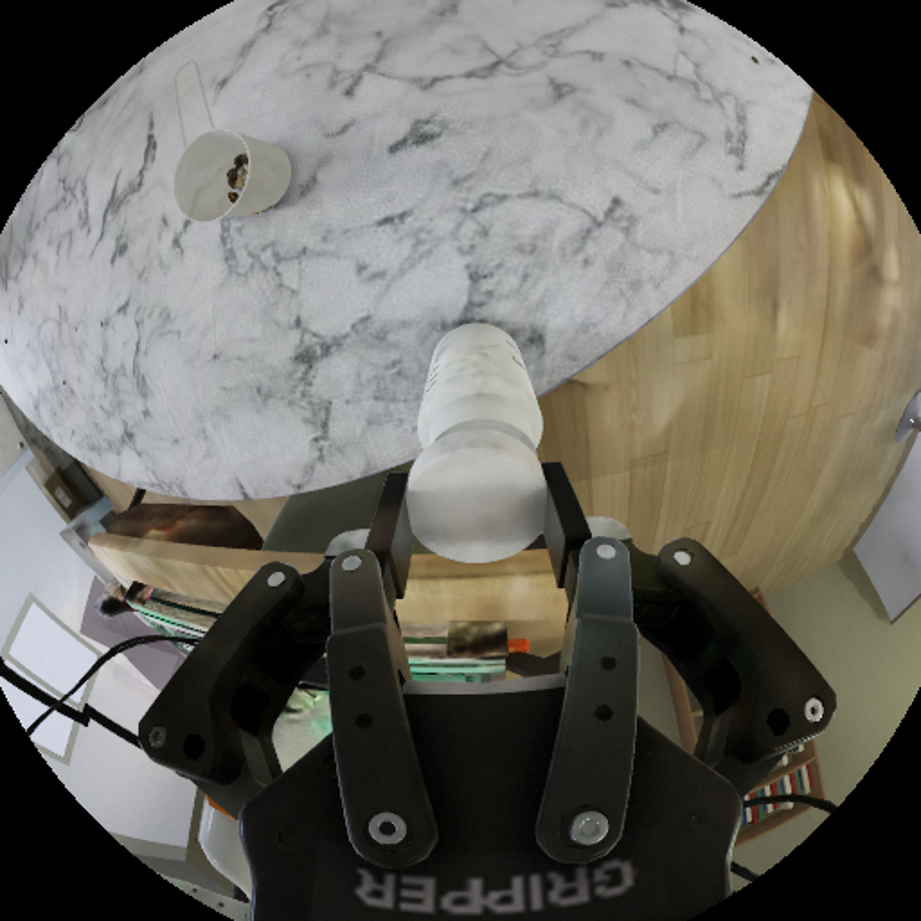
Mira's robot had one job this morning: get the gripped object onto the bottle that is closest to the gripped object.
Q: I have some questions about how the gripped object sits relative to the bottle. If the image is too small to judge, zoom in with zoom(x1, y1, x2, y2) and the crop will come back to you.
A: zoom(350, 400, 580, 630)
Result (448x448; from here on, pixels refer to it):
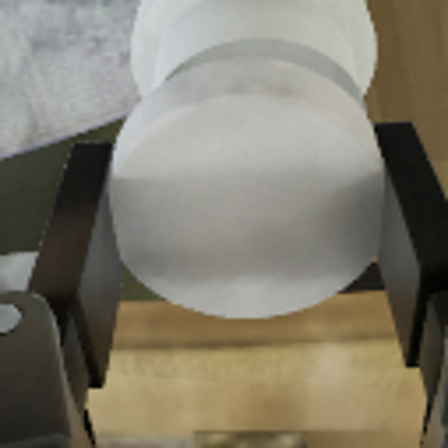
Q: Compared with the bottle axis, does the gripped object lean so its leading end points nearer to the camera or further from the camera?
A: further
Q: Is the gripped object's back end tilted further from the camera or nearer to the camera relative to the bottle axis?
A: nearer
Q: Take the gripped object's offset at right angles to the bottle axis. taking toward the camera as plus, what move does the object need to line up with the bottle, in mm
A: +1.6 mm
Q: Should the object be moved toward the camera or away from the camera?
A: toward the camera
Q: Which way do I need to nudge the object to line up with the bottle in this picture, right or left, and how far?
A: Right, 2.3 mm
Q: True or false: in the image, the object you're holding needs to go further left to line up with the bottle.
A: False
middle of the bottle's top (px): [258, 130]
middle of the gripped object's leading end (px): [247, 177]
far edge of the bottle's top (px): [260, 207]
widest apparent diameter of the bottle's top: 219 px
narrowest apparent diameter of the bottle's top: 167 px
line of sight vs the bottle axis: 39.7°
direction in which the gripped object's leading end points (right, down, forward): [0.02, -0.52, 0.86]
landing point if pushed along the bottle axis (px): [246, 138]
